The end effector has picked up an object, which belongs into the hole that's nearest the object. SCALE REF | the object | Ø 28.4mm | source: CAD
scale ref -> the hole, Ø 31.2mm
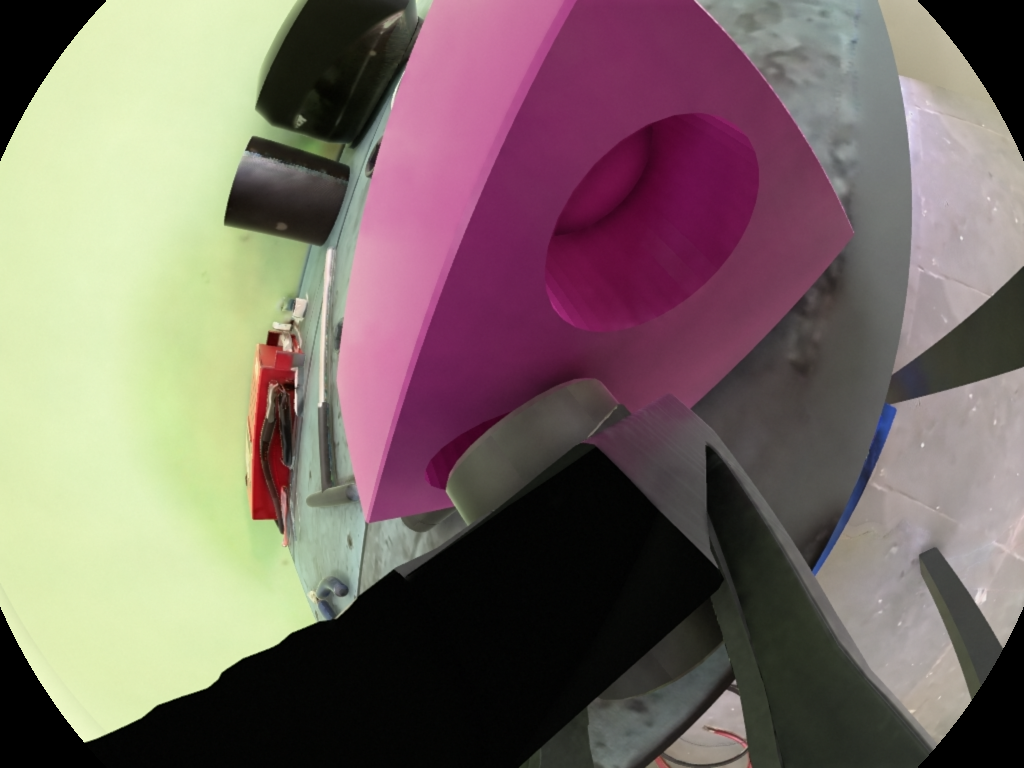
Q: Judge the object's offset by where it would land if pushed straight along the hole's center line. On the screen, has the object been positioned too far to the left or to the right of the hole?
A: It has been positioned too far to the right.

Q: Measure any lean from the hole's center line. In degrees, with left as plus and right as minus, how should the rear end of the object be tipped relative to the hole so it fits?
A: +11°

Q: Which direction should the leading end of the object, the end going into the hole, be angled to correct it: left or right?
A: right

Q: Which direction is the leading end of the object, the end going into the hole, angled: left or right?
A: left

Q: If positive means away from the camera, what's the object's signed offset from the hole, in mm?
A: -13.5 mm

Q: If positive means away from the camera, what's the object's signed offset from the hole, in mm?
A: -13.5 mm

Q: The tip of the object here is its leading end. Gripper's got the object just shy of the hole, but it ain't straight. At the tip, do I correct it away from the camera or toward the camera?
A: Away

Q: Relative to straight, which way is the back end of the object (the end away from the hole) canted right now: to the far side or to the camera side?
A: Far side
